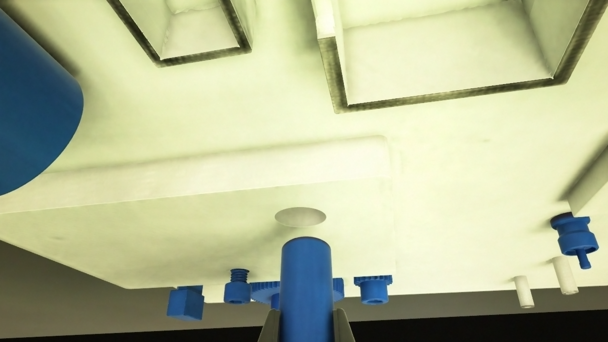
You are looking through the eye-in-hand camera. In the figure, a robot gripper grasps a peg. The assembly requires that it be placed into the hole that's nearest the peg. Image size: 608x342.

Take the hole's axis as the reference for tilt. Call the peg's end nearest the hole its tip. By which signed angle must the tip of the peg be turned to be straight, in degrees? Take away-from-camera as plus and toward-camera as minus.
-16°
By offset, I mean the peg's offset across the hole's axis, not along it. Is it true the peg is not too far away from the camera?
Yes
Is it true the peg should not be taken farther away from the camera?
No
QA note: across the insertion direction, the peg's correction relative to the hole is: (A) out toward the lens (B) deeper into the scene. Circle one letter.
B
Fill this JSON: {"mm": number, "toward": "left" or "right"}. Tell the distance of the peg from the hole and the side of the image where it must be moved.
{"mm": 1.9, "toward": "left"}
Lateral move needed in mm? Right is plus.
-1.9 mm
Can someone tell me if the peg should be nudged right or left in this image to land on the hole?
It should be nudged left.
